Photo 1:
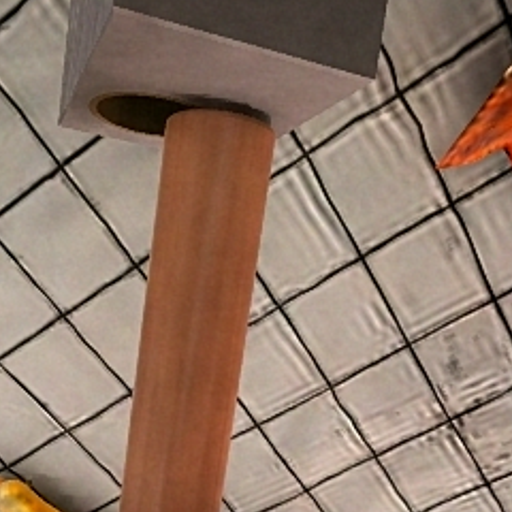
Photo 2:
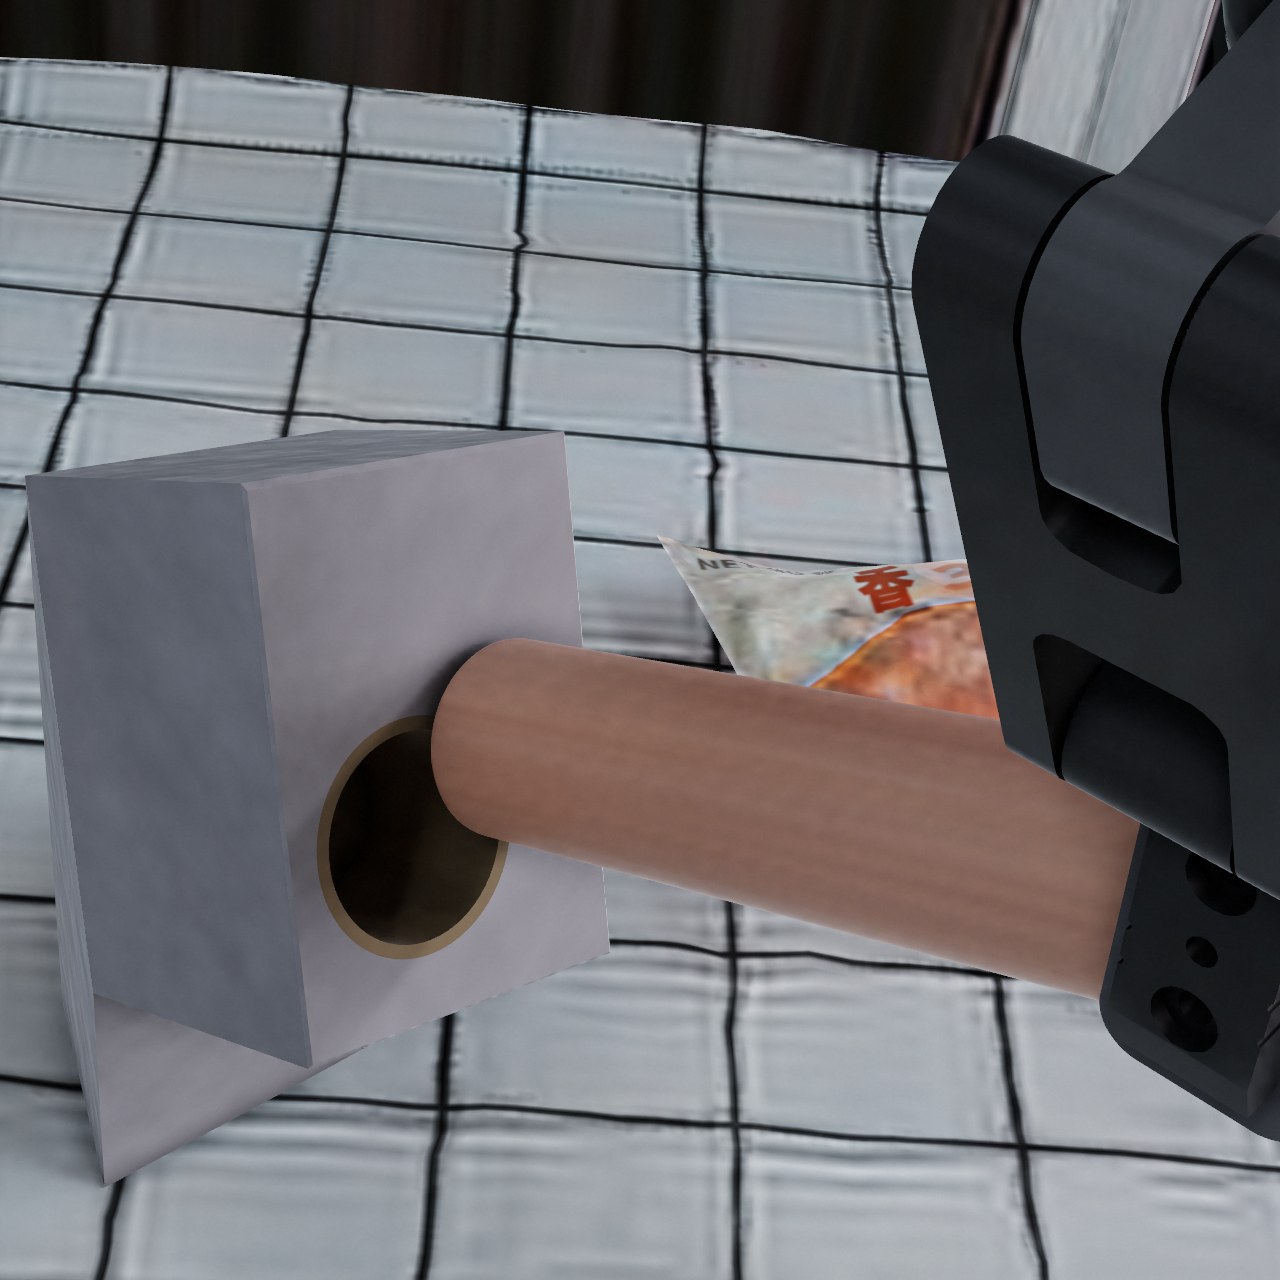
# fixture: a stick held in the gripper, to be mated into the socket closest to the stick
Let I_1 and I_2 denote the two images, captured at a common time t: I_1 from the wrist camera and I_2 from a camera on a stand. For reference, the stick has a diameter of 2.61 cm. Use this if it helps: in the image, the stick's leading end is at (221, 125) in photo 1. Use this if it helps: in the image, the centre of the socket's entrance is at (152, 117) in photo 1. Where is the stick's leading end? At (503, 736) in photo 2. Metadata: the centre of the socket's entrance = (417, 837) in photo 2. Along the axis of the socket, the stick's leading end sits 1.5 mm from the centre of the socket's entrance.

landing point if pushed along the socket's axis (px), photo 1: (222, 118)
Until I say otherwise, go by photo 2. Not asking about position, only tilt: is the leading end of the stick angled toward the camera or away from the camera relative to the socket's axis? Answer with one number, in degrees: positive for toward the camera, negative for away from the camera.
1
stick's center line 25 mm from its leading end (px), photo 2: (638, 766)
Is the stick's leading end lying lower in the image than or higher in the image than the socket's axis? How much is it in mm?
higher, 14.7 mm
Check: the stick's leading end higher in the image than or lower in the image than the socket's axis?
higher
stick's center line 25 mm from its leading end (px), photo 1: (207, 233)
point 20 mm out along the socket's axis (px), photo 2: (520, 859)
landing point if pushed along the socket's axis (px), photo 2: (495, 735)
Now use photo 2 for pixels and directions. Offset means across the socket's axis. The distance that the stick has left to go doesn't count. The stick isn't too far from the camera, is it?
Yes, it is.
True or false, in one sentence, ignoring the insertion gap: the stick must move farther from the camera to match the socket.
False, it must not move farther from the camera.
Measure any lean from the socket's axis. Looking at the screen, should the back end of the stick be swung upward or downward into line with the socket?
upward
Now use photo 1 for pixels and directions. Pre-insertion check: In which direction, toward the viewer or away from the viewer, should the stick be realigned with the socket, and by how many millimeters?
Away from the viewer, 5.9 mm
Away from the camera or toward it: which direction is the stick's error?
Toward the camera.
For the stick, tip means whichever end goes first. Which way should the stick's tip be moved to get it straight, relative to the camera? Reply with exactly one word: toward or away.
away
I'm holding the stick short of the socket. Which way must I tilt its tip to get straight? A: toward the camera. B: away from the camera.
B
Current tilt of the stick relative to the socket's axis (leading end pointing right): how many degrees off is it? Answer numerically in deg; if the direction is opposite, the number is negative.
0
